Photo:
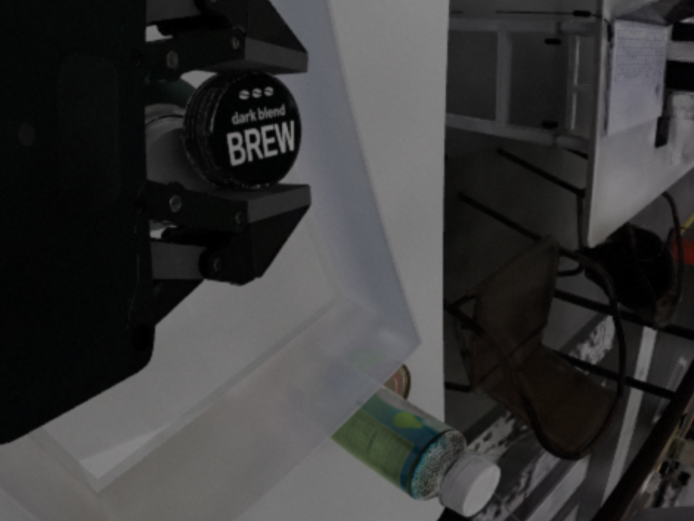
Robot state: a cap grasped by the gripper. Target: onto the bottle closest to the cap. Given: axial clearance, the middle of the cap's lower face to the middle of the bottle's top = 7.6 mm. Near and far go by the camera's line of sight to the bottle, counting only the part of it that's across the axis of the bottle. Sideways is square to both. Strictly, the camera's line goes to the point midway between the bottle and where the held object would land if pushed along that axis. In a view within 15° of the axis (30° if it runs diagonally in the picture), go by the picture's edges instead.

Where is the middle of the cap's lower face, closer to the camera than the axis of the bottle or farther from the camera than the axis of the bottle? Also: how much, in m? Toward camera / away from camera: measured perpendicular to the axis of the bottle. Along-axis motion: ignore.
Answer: 0.005 m farther
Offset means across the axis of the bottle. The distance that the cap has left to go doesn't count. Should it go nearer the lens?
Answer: Yes
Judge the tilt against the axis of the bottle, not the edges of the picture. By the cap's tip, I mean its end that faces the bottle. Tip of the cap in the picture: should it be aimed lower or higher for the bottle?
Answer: higher
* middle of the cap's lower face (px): (229, 130)
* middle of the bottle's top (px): (184, 177)
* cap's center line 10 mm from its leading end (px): (245, 130)
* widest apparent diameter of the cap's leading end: 115 px
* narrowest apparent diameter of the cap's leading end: 93 px
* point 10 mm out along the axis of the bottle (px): (195, 184)
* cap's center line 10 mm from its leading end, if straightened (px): (242, 135)
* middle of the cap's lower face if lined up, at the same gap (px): (192, 182)
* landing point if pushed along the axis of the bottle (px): (220, 127)
